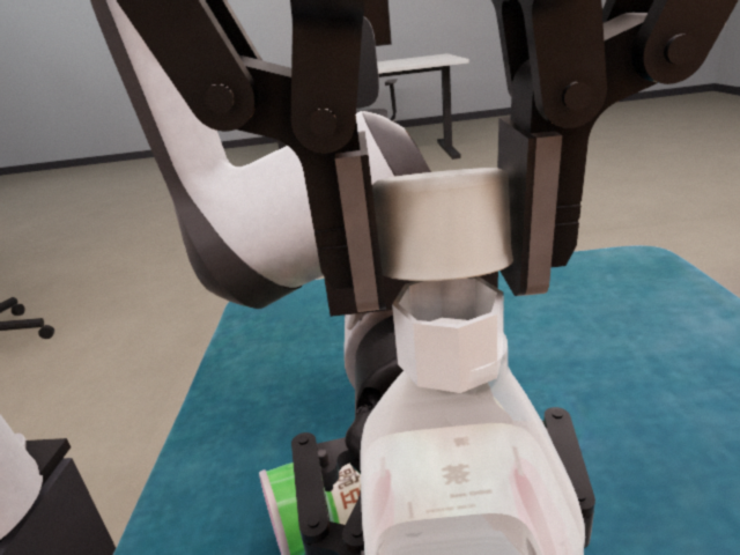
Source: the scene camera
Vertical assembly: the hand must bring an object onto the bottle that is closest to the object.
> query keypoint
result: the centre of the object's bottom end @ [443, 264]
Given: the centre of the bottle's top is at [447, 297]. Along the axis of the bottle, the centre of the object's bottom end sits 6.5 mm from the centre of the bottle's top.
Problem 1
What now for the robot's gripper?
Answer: Tilt the object's rear end 13° nearer to the camera, pivoting on its bottom. Shift the object 0.6 mm to the right and 5.0 mm nearer to the camera. Then push it straight on.
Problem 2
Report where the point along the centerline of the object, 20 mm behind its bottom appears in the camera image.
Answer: [438, 180]
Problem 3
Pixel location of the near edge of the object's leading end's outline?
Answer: [443, 280]
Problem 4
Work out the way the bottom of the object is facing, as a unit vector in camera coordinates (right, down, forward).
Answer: [0.10, 0.97, 0.23]
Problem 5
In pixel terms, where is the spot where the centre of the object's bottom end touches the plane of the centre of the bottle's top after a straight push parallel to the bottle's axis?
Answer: [444, 288]
